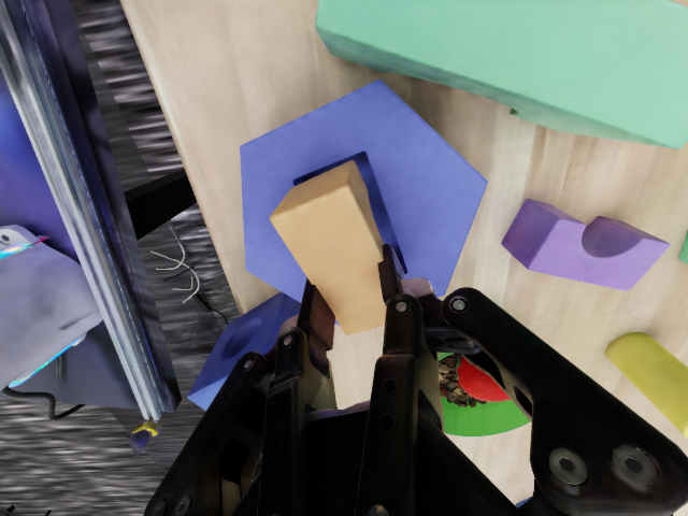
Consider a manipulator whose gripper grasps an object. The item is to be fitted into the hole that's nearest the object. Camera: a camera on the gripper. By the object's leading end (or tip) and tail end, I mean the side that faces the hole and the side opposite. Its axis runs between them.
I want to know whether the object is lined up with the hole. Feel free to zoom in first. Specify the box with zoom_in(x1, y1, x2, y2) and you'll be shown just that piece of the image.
zoom_in(180, 80, 460, 360)
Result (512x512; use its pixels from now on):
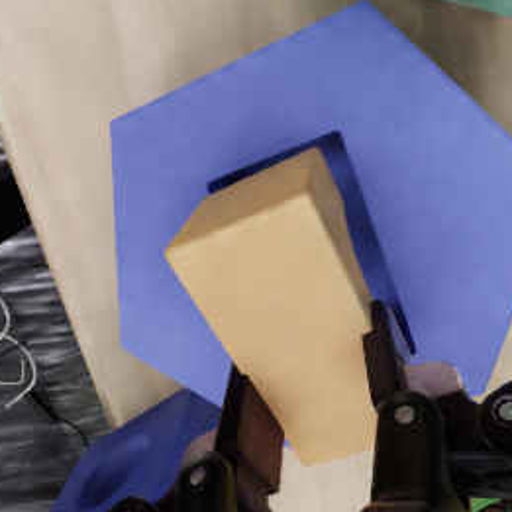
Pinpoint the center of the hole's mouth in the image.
x=320, y=275
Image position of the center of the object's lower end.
x=314, y=280
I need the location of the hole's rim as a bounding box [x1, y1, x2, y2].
[204, 126, 419, 389]
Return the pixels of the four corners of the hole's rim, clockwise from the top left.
x=204, y=184, x=338, y=126, x=419, y=353, x=306, y=389
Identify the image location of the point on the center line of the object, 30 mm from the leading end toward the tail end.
x=306, y=332
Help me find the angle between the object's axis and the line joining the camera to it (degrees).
27.8 degrees
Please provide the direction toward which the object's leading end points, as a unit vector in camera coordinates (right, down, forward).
[0.09, -0.54, 0.84]
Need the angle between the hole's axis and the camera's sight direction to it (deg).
23.8 degrees
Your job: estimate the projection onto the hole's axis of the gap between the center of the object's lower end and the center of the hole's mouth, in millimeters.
6.1 mm
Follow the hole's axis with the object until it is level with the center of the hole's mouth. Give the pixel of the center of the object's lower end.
x=314, y=273
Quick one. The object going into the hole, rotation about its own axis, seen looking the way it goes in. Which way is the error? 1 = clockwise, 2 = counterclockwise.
2
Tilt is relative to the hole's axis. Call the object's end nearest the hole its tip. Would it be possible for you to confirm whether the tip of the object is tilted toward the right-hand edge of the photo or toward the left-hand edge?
It is tilted toward the right-hand edge.
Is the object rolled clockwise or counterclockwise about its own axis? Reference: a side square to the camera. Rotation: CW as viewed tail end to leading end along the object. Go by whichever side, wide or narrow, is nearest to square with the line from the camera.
counterclockwise
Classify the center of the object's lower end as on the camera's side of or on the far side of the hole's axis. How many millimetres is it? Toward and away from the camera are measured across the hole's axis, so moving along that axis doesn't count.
camera's side, 0.8 mm
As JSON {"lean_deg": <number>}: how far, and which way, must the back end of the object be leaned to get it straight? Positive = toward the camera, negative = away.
{"lean_deg": 3.1}
